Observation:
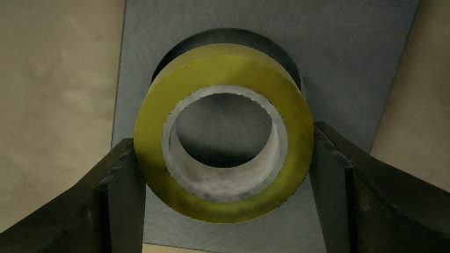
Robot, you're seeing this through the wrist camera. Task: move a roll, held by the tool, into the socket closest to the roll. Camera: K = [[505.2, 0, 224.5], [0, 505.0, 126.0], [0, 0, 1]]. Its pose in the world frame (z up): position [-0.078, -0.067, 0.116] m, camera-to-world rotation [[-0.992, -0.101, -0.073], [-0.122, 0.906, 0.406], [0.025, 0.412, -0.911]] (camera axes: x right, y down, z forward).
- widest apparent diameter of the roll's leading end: 163 px
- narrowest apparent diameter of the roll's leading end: 153 px

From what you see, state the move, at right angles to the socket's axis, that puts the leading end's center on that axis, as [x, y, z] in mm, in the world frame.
[-1.7, 2.0, 0.0]

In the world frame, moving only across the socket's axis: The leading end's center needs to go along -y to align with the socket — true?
no
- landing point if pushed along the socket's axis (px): (222, 100)
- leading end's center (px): (223, 123)

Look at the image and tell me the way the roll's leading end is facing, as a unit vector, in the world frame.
[-0.02, 0.07, -1.00]

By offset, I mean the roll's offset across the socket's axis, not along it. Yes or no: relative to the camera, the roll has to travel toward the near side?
No

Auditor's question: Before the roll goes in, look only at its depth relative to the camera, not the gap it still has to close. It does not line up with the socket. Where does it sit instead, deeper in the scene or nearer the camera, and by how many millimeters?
Nearer the camera, 2 mm
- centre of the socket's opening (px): (226, 106)

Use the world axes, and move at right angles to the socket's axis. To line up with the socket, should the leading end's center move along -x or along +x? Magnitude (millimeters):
-x, 2 mm
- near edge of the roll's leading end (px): (218, 43)
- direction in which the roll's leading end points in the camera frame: [-0.02, -0.34, 0.94]
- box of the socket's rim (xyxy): [147, 28, 305, 174]

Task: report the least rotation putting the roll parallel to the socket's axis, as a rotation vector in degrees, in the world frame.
[-4, -1, 0]
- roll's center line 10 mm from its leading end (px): (224, 136)

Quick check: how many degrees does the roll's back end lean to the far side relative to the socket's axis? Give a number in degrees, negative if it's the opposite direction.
-4.2
